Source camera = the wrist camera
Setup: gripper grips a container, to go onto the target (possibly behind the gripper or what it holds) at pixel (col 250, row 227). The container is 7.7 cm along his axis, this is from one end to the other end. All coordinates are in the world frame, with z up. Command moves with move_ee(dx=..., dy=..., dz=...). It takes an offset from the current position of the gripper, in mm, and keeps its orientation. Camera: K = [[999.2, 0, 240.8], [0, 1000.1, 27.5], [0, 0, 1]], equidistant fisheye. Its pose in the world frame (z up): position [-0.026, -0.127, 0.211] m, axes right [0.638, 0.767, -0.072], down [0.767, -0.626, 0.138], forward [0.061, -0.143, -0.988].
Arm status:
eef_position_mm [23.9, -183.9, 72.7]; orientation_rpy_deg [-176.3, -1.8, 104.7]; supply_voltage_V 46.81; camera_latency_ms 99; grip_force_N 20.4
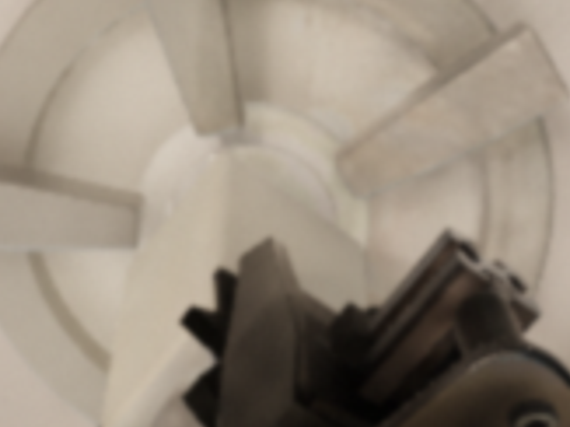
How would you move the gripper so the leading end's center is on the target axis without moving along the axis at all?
move_ee(dx=-1.4, dy=2.0, dz=0.0)

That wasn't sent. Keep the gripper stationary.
move_ee(dx=0.0, dy=0.0, dz=0.0)
